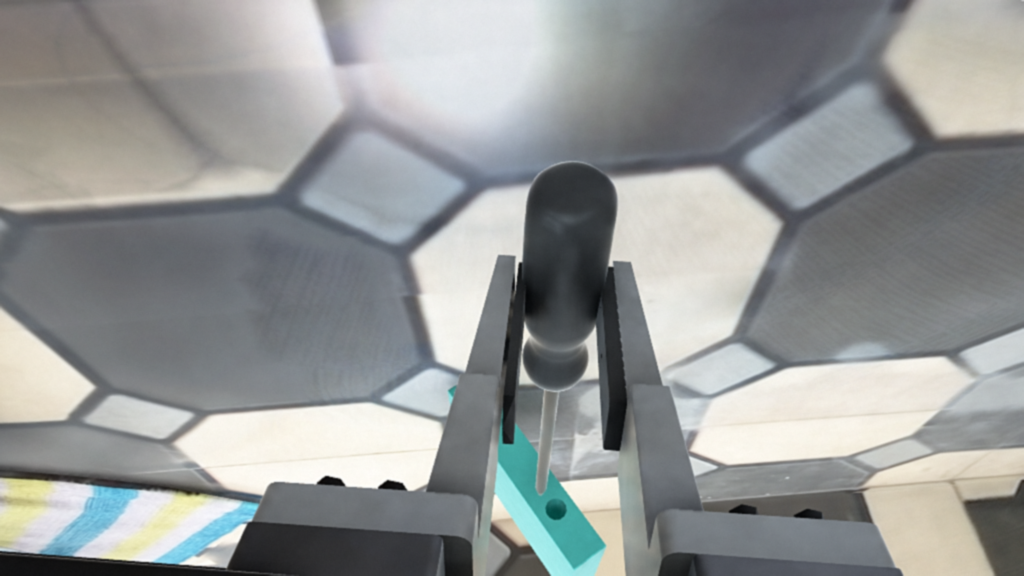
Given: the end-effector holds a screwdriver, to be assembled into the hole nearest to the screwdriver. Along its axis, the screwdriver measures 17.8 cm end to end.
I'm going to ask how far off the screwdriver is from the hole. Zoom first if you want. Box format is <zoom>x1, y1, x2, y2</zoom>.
<zoom>500, 450, 600, 550</zoom>
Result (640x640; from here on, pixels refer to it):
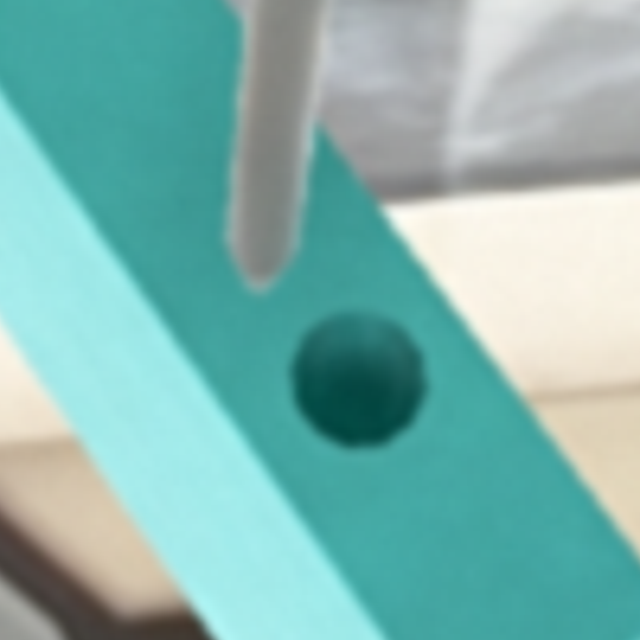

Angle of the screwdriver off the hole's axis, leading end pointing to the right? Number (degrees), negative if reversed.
-1

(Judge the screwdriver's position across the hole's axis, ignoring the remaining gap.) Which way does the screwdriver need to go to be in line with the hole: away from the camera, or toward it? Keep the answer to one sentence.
It needs to go away from the camera.

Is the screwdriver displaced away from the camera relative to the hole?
No
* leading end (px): [258, 282]
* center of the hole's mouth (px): [358, 378]
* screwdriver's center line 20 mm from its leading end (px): [270, 172]
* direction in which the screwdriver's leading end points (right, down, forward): [0.00, 0.57, 0.82]
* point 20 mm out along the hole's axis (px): [372, 283]
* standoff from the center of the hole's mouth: 23.1 mm
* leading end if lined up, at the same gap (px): [374, 267]
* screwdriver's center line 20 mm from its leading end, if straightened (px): [266, 173]
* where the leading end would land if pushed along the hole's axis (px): [249, 392]
